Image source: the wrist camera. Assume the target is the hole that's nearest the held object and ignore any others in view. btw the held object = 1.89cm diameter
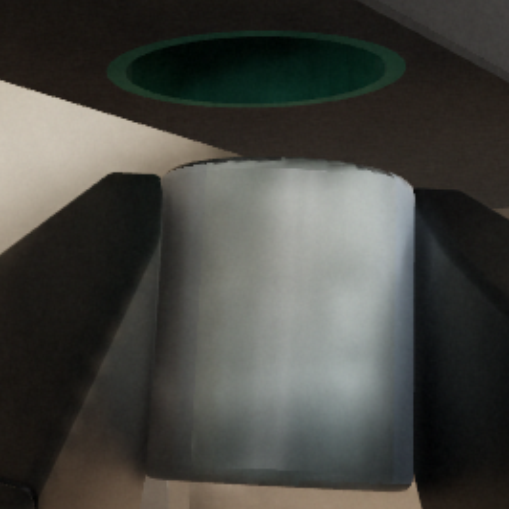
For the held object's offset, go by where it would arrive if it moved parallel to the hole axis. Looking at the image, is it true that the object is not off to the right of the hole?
No
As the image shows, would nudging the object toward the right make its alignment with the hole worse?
Yes
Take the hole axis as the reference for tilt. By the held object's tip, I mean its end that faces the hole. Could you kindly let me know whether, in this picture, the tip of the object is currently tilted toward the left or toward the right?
The tip is tilted toward the right.
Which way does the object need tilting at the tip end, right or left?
Left
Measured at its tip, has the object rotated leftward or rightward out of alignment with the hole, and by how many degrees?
Rightward, 3°
